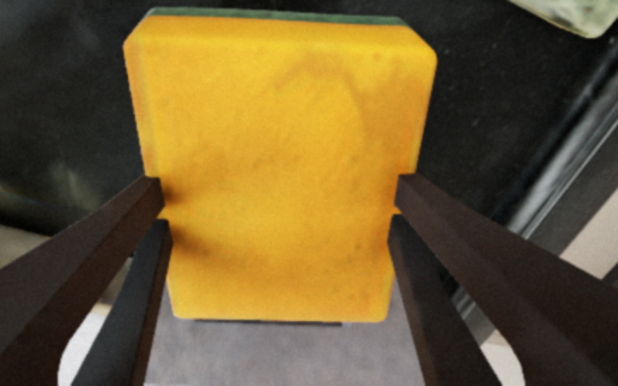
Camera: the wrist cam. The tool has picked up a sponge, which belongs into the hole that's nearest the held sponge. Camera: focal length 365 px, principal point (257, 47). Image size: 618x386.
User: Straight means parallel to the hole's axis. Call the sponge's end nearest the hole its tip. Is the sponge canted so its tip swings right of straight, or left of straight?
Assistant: Right

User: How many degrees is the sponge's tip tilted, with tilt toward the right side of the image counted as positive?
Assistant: 4.1°

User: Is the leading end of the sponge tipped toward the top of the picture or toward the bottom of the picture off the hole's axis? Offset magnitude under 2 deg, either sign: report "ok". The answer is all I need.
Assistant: down

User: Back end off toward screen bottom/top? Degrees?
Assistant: Toward screen top, 16.0°

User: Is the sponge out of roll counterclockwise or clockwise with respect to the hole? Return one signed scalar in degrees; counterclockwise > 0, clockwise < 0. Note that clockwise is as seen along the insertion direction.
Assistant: -0.6

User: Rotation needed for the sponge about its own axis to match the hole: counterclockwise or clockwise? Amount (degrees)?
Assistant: counterclockwise, 0.6 deg

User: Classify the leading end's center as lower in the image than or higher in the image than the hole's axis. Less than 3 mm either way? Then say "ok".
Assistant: lower

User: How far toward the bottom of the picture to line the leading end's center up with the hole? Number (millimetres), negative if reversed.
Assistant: -11.7

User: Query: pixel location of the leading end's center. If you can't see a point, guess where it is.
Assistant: (277, 290)

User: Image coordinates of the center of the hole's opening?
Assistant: (271, 293)

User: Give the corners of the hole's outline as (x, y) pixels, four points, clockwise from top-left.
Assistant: (197, 262), (344, 268), (353, 327), (189, 321)

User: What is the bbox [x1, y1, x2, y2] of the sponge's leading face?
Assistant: [174, 260, 384, 324]

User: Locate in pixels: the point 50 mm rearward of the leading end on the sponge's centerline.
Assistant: (279, 188)

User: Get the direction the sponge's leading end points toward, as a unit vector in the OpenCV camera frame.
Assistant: [0.01, 0.90, 0.43]

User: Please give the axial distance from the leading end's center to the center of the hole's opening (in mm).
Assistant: 49.2 mm
